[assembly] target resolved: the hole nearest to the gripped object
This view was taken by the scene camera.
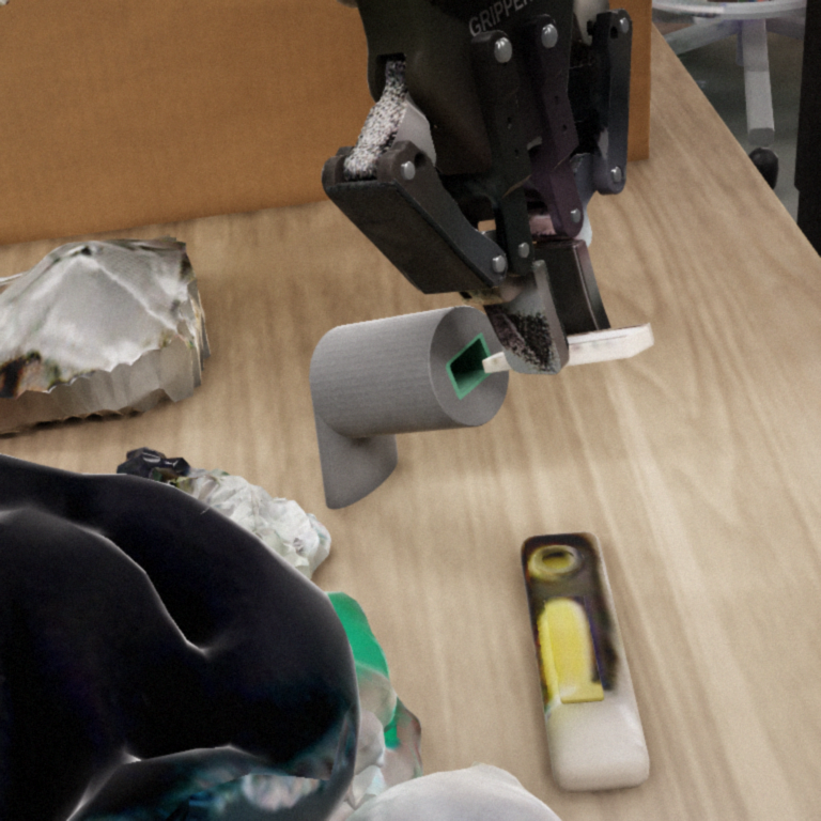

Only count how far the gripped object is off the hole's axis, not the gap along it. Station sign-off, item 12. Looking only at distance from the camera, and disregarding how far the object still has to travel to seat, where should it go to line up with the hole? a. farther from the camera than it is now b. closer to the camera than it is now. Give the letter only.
b
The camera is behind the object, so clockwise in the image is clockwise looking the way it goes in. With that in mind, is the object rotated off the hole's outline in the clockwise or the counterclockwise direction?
It's rotated off in the clockwise direction.
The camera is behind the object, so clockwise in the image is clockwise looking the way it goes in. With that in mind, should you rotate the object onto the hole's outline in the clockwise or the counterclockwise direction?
Rotate it in the counterclockwise direction.
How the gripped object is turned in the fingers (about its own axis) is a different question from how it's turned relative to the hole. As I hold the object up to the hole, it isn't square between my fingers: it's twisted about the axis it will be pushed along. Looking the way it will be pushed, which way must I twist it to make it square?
Counterclockwise
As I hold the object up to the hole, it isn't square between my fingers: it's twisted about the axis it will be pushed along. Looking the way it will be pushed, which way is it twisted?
Clockwise
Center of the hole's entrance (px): (470, 365)
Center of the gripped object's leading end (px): (493, 362)
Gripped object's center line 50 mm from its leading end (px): (618, 343)
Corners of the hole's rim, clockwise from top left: (448, 363), (479, 337), (492, 368), (461, 394)
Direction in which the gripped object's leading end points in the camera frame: [-0.73, 0.09, 0.68]
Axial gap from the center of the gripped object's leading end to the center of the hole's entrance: 0.8 cm
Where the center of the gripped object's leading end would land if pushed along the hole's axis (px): (476, 364)
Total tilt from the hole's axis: 1°
